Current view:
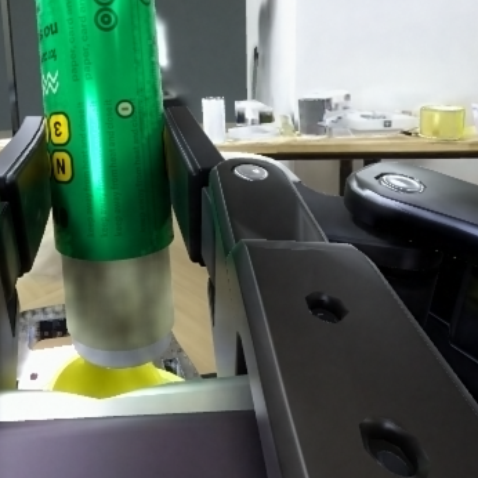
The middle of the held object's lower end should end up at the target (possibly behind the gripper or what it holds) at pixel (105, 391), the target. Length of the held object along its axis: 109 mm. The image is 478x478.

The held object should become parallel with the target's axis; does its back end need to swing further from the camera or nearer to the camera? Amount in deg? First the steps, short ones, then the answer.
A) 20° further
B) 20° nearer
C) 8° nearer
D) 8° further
If it were straight, the held object would be seen about 51° from end-on
It's seen about 59° from end-on
Its back end leans 59 - 51 = 8° further from the camera, so its lower end points nearer to the camera
Answer: C
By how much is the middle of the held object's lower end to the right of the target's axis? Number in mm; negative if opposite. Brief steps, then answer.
Lower end at x=122, y=336, target at x=105, y=391
Gap along the axis ≈ 15.1 mm
Pushed straight in, it lands at x=125, y=390
Its miss has a component of 20.6 px to the right
Scale that way ≈ 3.9 px/mm
Offset = 20.6 / 3.9 = 5.3 mm
Answer: 5.3
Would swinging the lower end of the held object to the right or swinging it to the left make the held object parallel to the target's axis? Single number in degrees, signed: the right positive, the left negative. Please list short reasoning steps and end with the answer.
Lower end at x=122, y=336
50 mm back along its center line: x=106, y=138
If it were straight, that would be at x=108, y=141
The difference has a component of 1.8 px to the left
At about 4.12 px/mm, that's 1.8 / 4.12 = 0.4 mm
Its back end leans asin(0.4 / 50) = 0° that way
Answer: 0
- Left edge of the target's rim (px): x=50, y=396
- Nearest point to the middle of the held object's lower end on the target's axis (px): x=101, y=338
